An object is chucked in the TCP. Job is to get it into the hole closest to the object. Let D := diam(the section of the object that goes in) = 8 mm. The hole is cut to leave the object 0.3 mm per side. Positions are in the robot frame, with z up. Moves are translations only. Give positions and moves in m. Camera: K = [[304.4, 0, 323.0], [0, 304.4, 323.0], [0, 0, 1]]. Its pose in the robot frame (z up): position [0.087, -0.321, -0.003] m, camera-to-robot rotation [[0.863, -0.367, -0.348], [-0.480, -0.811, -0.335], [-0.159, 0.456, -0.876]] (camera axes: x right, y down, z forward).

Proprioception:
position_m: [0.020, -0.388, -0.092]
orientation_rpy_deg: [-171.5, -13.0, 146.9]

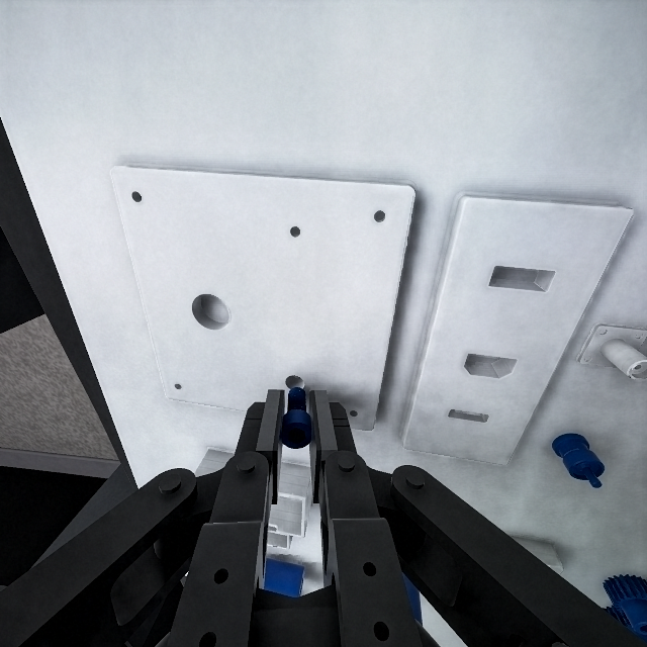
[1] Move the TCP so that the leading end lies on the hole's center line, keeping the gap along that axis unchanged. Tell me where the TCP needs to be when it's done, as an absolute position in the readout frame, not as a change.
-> [0.020, -0.385, -0.092]
